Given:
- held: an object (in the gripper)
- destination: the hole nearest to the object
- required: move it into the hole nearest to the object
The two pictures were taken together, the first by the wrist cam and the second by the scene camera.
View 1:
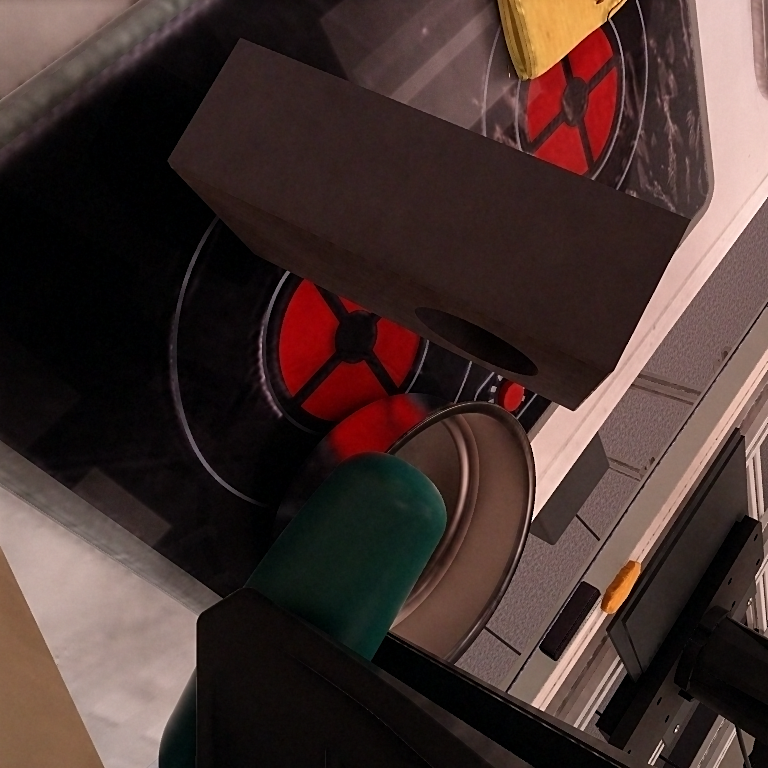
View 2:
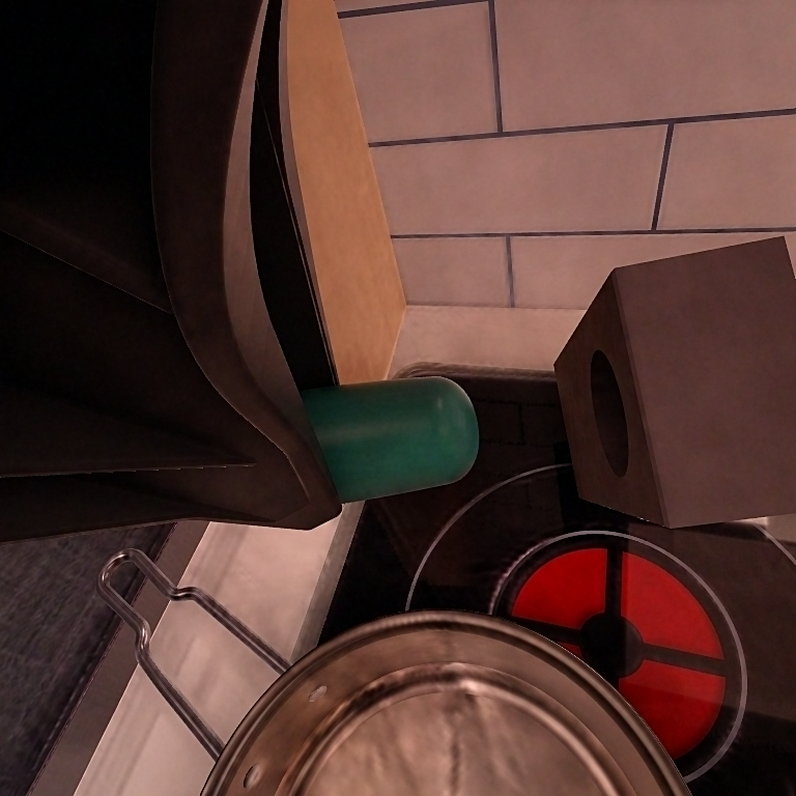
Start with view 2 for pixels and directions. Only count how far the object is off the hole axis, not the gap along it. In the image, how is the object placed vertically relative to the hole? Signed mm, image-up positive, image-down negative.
+2 mm
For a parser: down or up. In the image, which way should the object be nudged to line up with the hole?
down
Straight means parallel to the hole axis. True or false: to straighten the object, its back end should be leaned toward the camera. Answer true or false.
true
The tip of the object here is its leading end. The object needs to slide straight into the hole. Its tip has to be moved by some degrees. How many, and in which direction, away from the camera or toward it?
3 degrees, away from the camera.
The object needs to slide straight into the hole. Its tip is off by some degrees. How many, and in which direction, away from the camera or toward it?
3 degrees, toward the camera.
